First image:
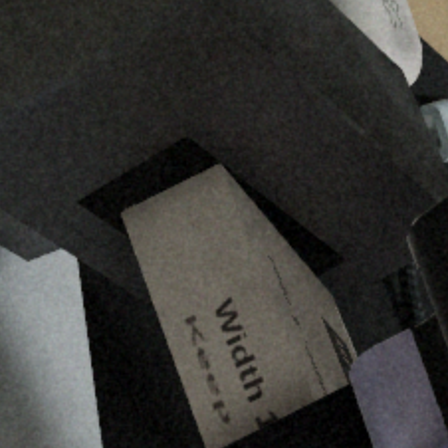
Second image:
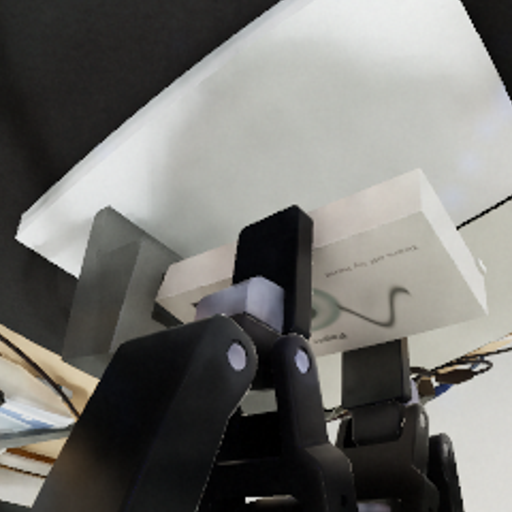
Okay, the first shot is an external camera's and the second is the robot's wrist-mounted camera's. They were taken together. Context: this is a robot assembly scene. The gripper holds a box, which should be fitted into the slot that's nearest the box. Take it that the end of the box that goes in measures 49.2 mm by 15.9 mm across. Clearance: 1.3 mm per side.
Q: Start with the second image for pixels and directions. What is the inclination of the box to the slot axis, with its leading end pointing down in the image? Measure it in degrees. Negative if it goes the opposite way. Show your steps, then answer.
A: Leading end at (209, 321)
50 mm back along its center line: (325, 290)
If it were straight, that would be at (326, 290)
The difference has a component of 0.9 px up in the image
At about 3.26 px/mm, that's 0.9 / 3.26 = 0.3 mm
Its rear end leans asin(0.3 / 50) = 0° that way
=> 0
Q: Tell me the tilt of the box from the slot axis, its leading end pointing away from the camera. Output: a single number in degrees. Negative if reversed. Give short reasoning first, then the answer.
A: If it were straight, the box would be seen about 47° from end-on
It's seen about 46° from end-on
Its rear end leans 47 - 46 = 1° towards the camera, so its leading end points away from the camera
=> 1
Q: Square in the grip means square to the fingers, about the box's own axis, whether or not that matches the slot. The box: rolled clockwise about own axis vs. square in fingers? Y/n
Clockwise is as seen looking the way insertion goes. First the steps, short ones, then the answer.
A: Across its leading end, its midline runs from (203, 339) to (214, 303)
Square in the fingers, that would run from (205, 340) to (213, 302)
So it's rolled about 7° clockwise
=> yes
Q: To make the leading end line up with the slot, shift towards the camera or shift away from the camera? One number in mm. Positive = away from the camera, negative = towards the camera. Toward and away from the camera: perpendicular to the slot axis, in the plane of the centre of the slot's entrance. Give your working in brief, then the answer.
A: The second image: leading end at (209, 321), slot at (209, 326)
The first image: leading end at (231, 254), slot at (218, 232)
Let g be the gap along the axis, d the offset away from the second image's camera, and s the offset downward in the second image
s ≈ -1.8 mm
In the second image it looks 0.5 mm out along the axis: 0.73 g + 0.69 d = 0.5
In the first image it looks 3.7 mm out along the axis: 0.86 g - 0.31 d - 0.4 s = 3.7
Solving: g = 2.7 mm, d = -2.1 mm
=> 2.1
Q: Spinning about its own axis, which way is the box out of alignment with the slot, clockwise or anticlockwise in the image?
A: It's out clockwise.
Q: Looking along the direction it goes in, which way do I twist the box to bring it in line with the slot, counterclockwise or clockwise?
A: Twist it 7° counterclockwise.
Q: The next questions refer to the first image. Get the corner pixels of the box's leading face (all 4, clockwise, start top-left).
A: (119, 211), (219, 161), (332, 293), (242, 338)
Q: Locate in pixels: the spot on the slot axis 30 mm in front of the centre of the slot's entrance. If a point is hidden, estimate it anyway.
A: (284, 404)
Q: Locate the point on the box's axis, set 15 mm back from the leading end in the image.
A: (264, 339)
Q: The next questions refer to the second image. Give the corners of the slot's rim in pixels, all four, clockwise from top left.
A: (163, 271), (256, 331), (251, 373), (150, 318)
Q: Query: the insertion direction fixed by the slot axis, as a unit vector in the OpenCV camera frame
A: [-0.81, 0.36, 0.46]
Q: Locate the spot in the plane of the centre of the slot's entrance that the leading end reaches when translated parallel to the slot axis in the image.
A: (204, 322)
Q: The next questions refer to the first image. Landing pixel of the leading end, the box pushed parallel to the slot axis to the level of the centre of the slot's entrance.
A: (225, 240)
